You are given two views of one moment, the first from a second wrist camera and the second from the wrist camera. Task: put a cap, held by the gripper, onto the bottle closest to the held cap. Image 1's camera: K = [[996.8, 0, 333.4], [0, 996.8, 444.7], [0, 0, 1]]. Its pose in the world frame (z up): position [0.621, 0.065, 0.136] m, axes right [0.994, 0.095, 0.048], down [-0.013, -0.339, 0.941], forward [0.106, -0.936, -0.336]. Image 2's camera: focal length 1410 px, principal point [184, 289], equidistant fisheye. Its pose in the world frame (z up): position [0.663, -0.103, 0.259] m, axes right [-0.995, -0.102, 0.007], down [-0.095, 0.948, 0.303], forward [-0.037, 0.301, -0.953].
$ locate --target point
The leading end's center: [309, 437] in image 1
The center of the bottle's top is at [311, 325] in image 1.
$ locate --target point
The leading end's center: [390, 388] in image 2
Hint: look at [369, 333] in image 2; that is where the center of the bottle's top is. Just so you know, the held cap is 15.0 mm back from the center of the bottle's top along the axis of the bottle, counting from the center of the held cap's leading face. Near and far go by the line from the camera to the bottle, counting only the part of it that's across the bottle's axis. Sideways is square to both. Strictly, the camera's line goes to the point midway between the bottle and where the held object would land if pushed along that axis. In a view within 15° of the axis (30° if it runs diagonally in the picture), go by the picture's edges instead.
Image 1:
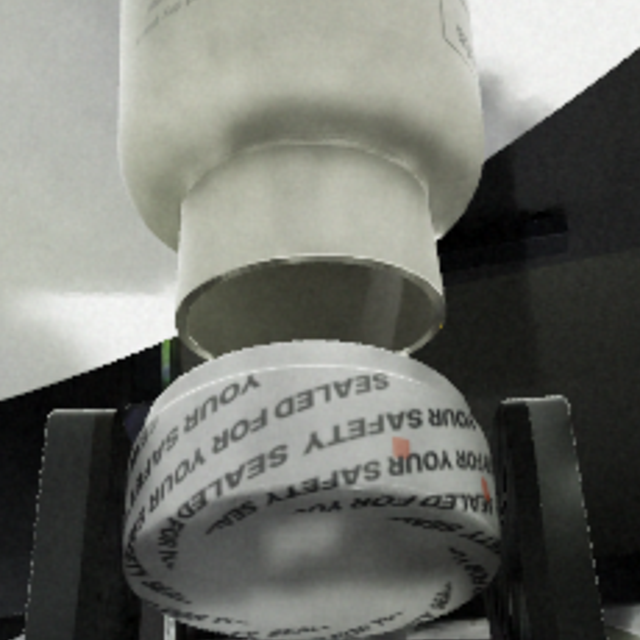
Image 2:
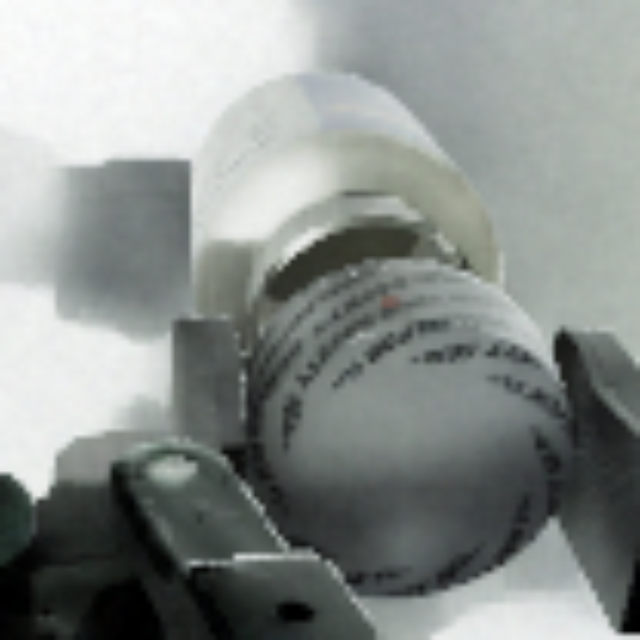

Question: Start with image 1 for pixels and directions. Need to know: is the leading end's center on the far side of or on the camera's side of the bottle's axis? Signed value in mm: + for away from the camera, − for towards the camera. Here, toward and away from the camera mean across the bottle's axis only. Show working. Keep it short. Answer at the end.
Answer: Image 1: leading end at [309, 437], bottle at [311, 325]
Image 2: leading end at [390, 388], bottle at [369, 333]
Let g be the gap along the axis, d the offset away from image 1's camera, and s the offset to the right in image 1
s ≈ -0.8 mm
In image 1 it looks 12.6 mm out along the axis: 0.89 g + 0.45 d = 12.6
In image 2 it looks 7.3 mm out along the axis: 0.36 g - 0.86 d - 0.37 s = 7.3
Solving: g = 15.1 mm, d = -1.8 mm
So: -1.8

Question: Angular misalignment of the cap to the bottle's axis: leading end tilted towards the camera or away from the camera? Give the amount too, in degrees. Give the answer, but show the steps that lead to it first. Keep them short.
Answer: Leading end at [309, 437]
10 mm back along its center line: [311, 515]
If it were straight, that would be at [312, 521]
The difference has a component of 4.8 px towards the camera
At about 2.44 px/mm, that's 4.8 / 2.44 = 2.0 mm
Its tail end leans asin(2.0 / 10) = 12° that way, so its leading end points away from the camera
So: Away, 12 deg
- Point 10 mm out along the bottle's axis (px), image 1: [314, 402]
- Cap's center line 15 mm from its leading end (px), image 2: [407, 459]
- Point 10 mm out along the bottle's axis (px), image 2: [379, 360]
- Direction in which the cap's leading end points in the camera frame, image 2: [-0.01, -0.49, 0.87]
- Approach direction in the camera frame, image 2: [-0.01, -0.30, 0.95]
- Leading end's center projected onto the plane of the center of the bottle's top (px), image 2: [374, 347]
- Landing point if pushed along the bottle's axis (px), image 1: [304, 319]
